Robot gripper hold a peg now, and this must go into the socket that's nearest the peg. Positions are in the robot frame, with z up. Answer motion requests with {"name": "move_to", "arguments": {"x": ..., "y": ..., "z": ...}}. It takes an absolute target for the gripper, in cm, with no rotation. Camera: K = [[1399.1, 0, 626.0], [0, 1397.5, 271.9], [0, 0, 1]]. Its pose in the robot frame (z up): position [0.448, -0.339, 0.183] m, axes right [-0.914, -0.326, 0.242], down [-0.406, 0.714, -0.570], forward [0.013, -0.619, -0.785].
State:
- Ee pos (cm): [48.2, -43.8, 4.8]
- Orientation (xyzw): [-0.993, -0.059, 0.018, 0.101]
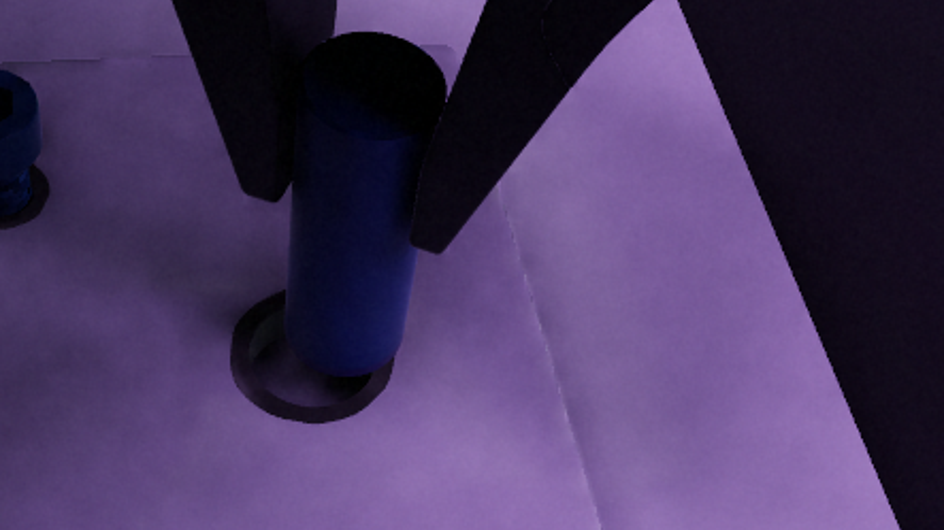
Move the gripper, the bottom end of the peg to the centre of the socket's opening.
{"name": "move_to", "arguments": {"x": 48.4, "y": -43.4, "z": 4.6}}
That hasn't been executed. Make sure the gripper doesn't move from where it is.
{"name": "move_to", "arguments": {"x": 48.2, "y": -43.8, "z": 4.8}}
